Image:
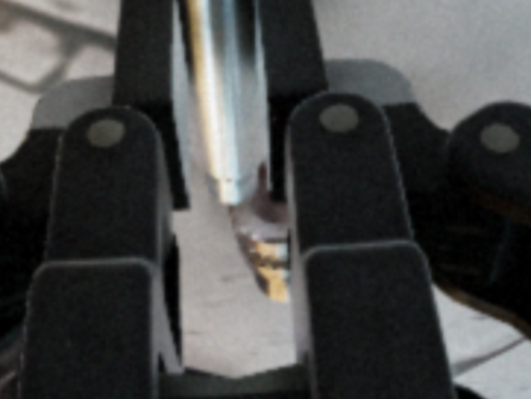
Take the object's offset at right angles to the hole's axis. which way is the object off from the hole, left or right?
left
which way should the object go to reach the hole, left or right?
right
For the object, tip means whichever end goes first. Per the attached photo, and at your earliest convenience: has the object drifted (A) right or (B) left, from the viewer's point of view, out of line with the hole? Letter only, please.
B
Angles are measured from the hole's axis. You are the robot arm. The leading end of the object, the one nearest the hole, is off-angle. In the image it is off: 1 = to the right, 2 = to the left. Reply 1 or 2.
2
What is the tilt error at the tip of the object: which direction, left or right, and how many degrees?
Left, 5°
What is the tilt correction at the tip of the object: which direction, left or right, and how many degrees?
Right, 5°
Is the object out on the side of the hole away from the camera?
Yes
